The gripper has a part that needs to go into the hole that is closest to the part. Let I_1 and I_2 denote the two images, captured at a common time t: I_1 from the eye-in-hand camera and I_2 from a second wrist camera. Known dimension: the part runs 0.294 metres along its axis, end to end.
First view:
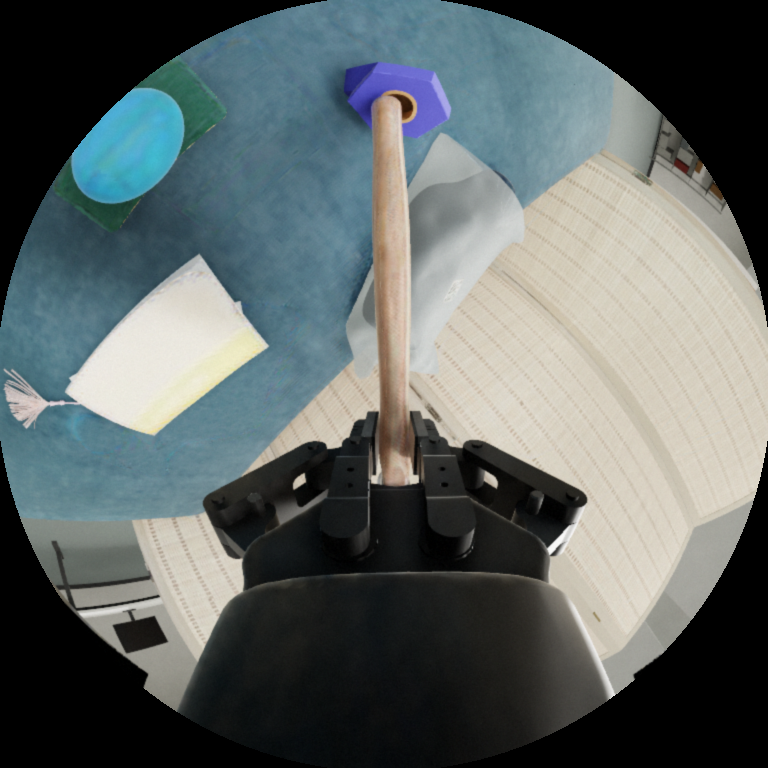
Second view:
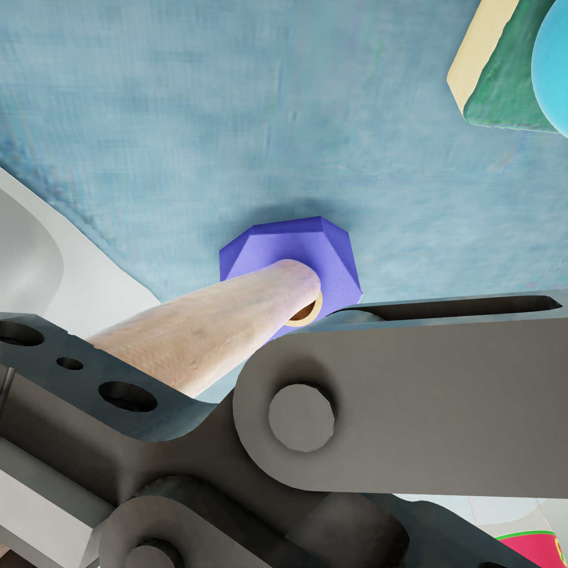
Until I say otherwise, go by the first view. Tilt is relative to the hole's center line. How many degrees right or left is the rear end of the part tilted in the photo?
14° right.

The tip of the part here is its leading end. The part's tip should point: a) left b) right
b

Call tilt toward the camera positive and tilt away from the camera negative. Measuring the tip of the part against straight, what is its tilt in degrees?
-3°

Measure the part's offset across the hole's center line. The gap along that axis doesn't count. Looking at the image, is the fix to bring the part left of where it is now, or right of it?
The fix is to bring it right.

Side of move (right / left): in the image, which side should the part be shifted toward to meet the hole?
Right

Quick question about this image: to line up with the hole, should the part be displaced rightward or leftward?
It should be displaced rightward.
